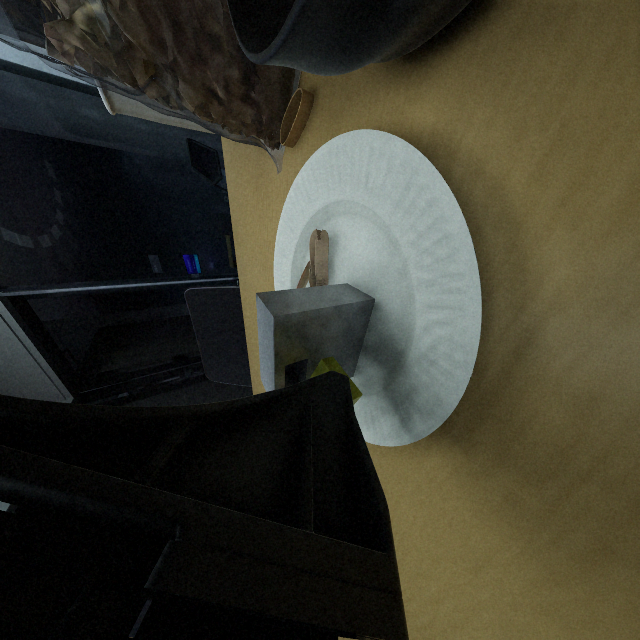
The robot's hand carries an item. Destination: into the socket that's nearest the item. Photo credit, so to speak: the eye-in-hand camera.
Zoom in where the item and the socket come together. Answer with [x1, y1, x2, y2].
[260, 320, 370, 430]
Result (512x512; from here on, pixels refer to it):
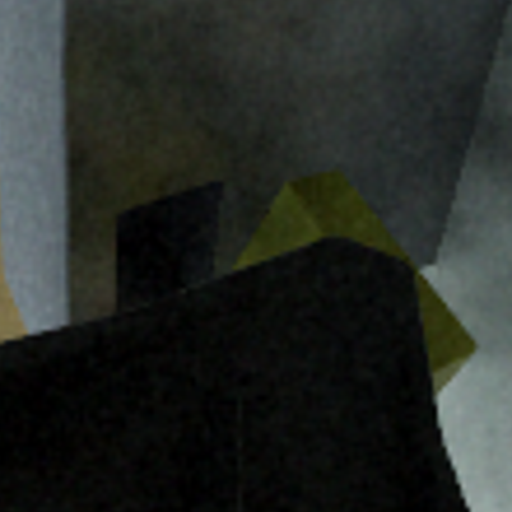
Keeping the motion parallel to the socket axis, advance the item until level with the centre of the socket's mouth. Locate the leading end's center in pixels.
(259, 209)
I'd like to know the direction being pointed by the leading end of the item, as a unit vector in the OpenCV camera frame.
[-0.54, -0.63, 0.56]
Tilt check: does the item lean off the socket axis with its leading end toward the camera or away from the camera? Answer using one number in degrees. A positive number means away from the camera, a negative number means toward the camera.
-12
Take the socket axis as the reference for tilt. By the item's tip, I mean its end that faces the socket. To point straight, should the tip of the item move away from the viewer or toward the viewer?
away
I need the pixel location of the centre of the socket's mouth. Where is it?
(166, 272)
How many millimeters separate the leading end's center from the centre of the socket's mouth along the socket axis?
5 mm
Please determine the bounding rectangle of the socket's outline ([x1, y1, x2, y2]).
[112, 178, 223, 361]
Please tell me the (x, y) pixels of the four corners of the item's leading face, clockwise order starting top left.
(285, 178), (340, 166), (268, 276), (214, 293)
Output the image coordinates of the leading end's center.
(276, 230)
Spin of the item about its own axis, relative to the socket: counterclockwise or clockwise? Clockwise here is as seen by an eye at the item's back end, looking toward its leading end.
clockwise
